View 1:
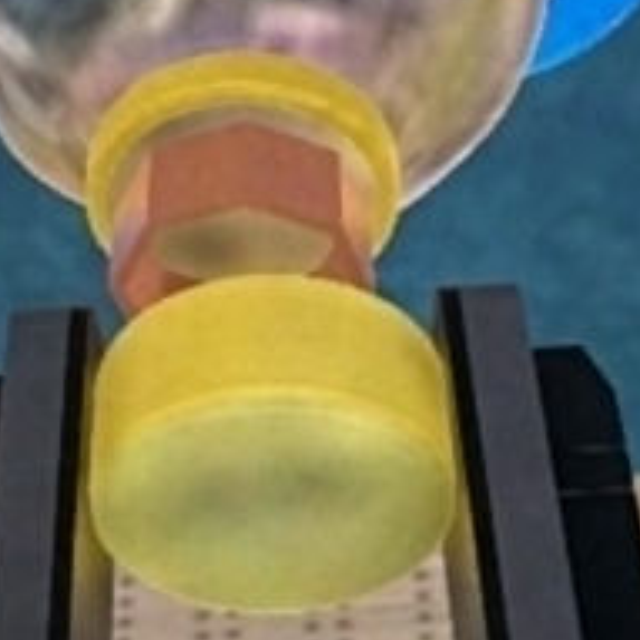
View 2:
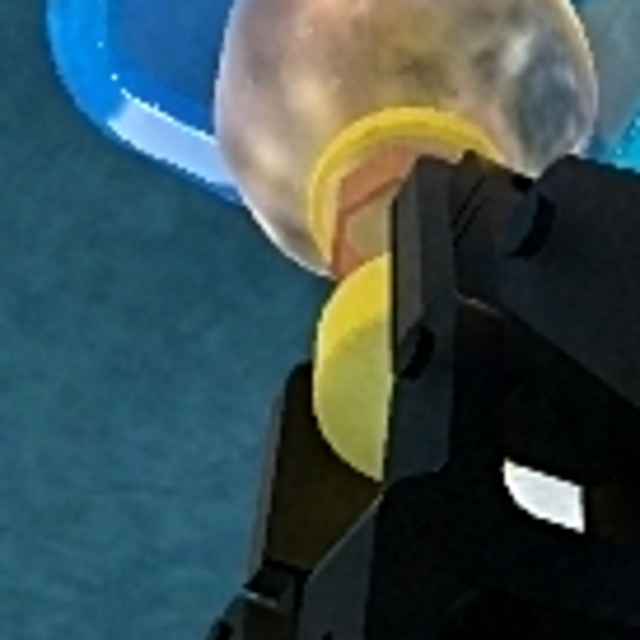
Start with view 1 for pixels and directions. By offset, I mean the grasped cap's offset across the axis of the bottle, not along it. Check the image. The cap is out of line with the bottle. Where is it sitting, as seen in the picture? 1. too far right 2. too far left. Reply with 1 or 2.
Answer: 1
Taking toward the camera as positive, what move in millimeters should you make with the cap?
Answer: -3.6 mm
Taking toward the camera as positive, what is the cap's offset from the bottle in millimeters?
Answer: 3.6 mm
